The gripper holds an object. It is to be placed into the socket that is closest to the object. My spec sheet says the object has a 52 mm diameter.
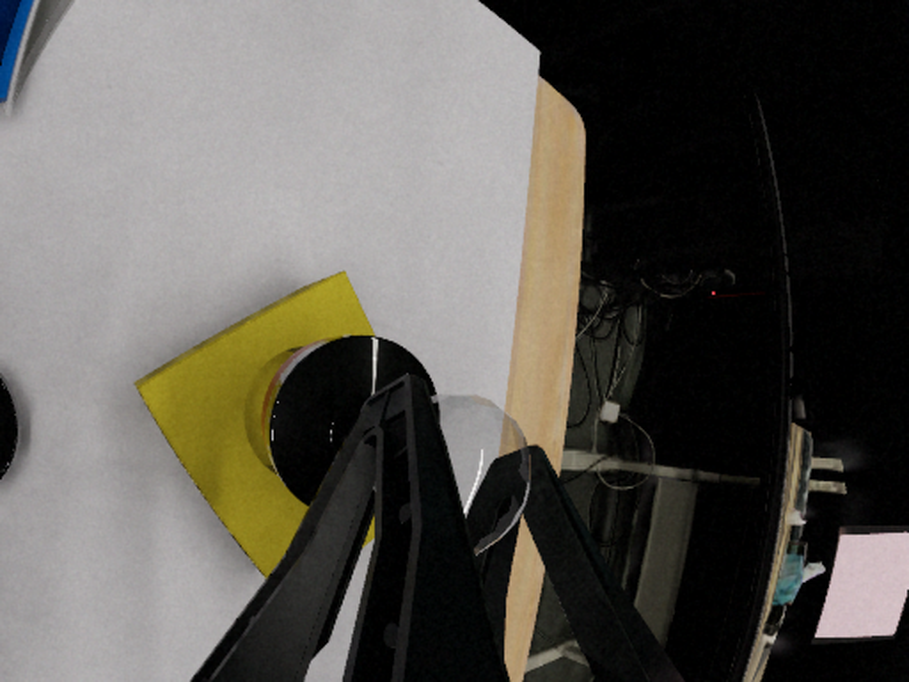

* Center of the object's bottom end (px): [340, 418]
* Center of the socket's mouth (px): [309, 414]
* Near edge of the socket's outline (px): [245, 401]
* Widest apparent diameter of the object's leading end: 160 px
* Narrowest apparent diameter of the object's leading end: 145 px
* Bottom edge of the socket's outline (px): [298, 481]
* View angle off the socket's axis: 24°
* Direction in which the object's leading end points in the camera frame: [-0.58, -0.07, 0.81]
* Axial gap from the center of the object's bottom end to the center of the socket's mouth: 3.97 cm
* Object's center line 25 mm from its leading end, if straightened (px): [384, 426]
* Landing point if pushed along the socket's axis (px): [292, 408]
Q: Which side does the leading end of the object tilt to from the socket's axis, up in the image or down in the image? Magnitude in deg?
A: 8° up
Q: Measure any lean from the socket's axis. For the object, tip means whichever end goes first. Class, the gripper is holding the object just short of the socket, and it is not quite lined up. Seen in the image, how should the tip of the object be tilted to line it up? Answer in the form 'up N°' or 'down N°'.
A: down 8°
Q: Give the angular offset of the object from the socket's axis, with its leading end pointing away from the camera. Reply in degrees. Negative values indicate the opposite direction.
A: 3
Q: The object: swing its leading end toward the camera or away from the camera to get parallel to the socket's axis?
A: Toward
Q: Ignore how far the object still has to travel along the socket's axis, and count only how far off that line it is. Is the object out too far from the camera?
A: No
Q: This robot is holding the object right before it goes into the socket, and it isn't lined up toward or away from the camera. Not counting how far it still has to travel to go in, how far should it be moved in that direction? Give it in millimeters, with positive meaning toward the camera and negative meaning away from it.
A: -7.4 mm
